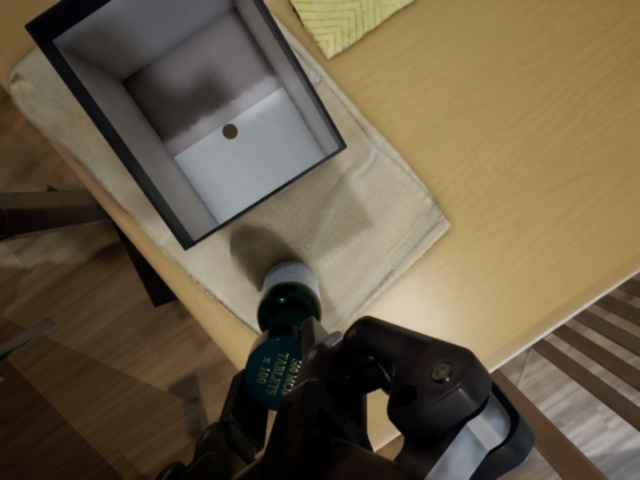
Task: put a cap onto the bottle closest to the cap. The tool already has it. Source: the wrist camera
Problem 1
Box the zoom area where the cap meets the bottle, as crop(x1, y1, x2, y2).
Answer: crop(220, 280, 390, 450)
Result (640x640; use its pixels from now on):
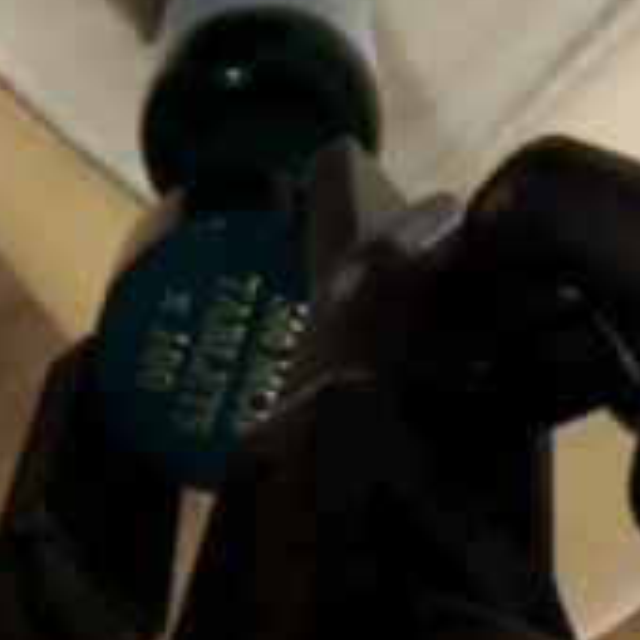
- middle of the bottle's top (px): x=260, y=182
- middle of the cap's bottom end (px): x=253, y=305
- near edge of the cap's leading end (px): x=259, y=167
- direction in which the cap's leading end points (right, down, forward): [-0.05, -0.17, 0.98]
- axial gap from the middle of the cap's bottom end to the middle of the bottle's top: 59.9 mm
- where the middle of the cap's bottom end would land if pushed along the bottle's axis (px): x=260, y=139
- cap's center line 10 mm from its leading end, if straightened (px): x=252, y=344

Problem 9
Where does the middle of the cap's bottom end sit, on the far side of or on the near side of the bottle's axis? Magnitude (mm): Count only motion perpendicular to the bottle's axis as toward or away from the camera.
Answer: near side, 8.3 mm

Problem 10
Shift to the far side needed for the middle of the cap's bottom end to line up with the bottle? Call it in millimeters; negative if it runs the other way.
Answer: 8.3

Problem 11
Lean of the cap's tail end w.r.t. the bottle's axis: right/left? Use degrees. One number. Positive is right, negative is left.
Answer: -1
